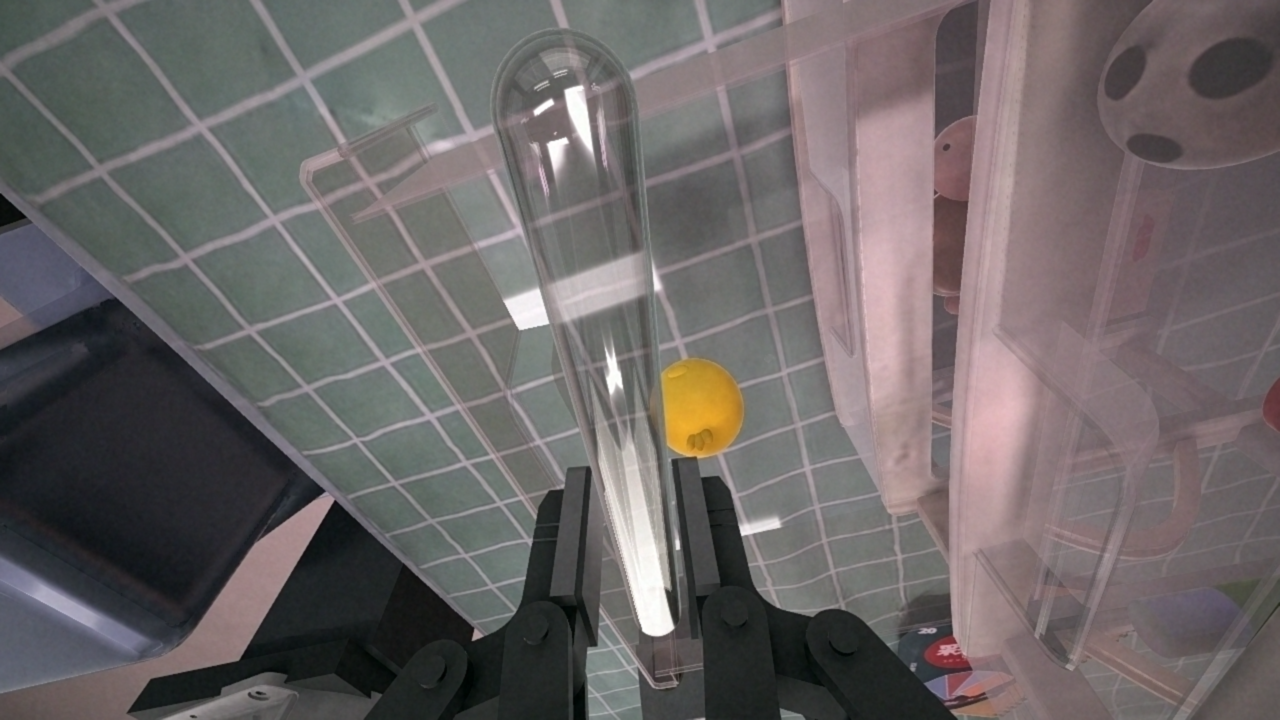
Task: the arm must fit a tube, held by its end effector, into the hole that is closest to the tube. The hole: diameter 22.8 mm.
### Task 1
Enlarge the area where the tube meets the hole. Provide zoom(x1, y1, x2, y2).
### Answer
zoom(500, 450, 770, 720)
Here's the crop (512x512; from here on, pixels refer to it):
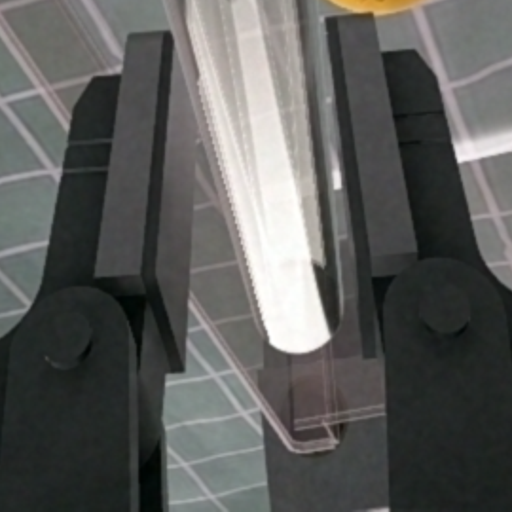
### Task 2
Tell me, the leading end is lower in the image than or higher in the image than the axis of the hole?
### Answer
Lower
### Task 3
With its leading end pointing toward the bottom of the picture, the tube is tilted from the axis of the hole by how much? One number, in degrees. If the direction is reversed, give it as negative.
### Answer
+3
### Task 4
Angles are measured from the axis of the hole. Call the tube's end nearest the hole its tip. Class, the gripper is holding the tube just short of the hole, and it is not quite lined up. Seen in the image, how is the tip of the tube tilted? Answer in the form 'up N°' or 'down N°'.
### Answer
down 3°
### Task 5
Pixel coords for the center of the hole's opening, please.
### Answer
(312, 415)
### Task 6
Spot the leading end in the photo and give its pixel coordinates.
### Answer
(297, 304)
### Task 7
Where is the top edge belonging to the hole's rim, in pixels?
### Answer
(311, 379)
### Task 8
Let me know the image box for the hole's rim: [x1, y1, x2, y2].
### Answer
[280, 379, 344, 452]
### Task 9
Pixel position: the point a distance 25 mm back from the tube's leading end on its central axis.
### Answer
(289, 259)
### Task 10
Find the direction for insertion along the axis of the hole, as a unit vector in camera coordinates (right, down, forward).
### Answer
[0.07, 0.66, 0.75]
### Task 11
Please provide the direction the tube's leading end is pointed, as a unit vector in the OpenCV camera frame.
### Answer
[0.09, 0.70, 0.71]
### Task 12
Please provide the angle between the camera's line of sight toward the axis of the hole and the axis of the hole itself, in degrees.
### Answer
10
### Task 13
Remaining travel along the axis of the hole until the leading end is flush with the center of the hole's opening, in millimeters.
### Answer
Unclear when looking along the axis: roughly 146 to 187 mm. A look from the side would settle it.
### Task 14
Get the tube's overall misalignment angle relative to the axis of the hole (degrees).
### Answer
3
